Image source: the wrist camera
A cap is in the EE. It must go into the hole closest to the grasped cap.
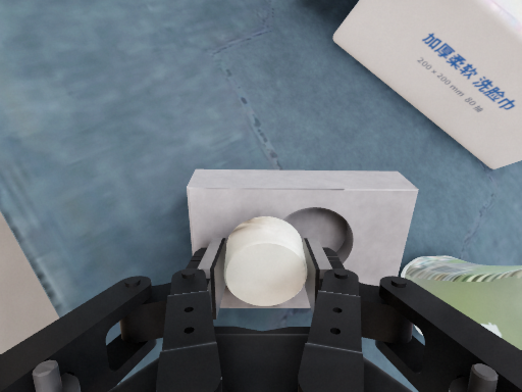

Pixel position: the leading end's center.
[264, 250]
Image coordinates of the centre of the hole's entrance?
[312, 244]
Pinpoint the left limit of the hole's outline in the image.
[271, 250]
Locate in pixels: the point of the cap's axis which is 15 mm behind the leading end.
[265, 269]
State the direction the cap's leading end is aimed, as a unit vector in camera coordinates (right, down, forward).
[-0.02, -0.44, 0.90]
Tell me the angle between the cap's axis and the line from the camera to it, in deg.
36
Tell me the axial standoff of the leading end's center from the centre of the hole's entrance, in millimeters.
3.0
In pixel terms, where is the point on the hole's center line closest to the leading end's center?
[312, 247]
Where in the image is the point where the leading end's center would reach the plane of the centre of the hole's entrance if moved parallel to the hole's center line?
[264, 246]
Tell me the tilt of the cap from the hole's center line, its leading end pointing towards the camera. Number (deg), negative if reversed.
+1
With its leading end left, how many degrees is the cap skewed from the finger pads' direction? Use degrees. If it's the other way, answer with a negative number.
+2
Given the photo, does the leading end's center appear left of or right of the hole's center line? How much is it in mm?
24.3 mm left
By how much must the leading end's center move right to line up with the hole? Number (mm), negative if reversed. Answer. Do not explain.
+24.3
